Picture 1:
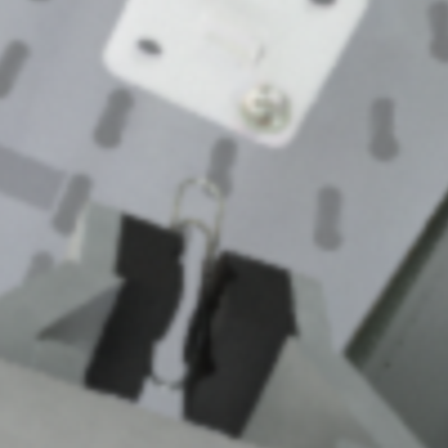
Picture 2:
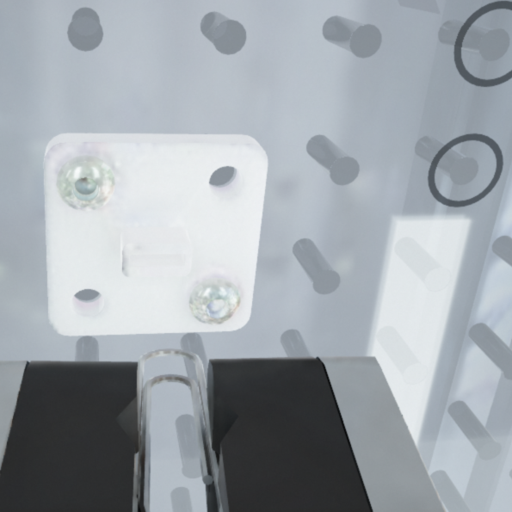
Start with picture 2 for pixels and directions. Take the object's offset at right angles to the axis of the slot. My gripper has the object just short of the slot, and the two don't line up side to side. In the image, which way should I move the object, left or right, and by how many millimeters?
Right, 1.0 mm
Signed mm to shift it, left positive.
-1.0 mm
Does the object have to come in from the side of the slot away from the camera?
No
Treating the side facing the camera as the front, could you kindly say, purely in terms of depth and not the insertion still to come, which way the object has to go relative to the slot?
Toward the back
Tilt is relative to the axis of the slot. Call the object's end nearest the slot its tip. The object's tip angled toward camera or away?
away
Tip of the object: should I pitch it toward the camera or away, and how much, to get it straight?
Toward, 17.1°
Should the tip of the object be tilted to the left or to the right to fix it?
The tip should be tilted to the left.
